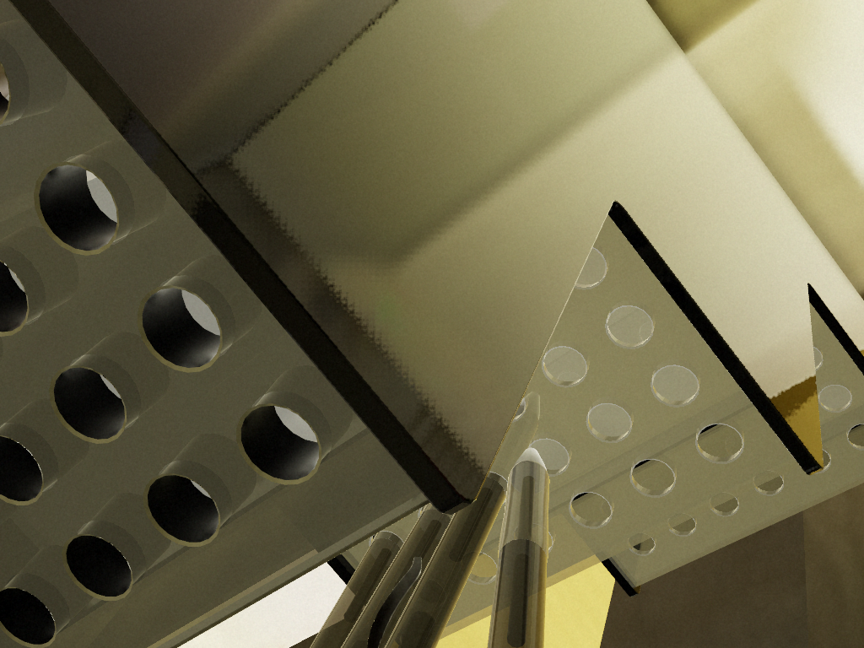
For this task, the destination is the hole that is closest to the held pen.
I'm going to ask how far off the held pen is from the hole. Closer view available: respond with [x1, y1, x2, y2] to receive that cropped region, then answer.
[450, 400, 570, 520]
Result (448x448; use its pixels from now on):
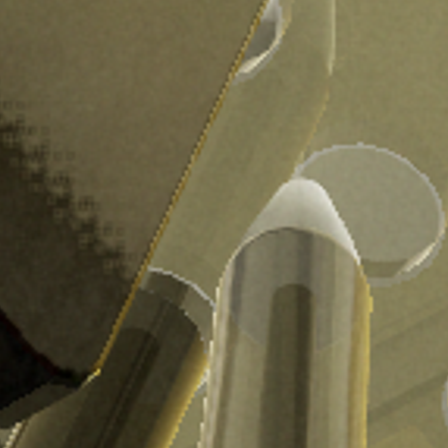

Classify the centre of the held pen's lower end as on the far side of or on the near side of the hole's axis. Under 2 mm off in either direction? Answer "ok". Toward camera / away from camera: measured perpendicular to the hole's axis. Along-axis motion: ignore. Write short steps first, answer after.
Leading end at [302, 196], hole at [364, 214]
Gap along the axis ≈ 2.3 mm
Pushed straight in, it lands at [308, 180]
Its miss has a component of 9.7 px to the near side
Scale that way ≈ 11.71 px/mm
Offset = 9.7 / 11.71 = 0.8 mm
Answer: ok

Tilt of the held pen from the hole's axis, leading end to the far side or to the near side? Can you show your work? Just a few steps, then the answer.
If it were straight, the held pen would be seen about 33° from end-on
It's seen about 25° from end-on
Its tail end leans 33 - 25 = 8° to the near side, so its leading end points to the far side
Answer: far side

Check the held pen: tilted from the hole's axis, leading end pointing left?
yes

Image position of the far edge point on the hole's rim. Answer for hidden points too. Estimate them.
[339, 274]

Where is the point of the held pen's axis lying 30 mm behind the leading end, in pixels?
[286, 395]

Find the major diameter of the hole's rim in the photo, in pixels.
151 px

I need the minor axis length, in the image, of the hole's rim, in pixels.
126 px

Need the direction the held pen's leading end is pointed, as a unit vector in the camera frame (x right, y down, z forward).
[0.13, -0.31, 0.94]
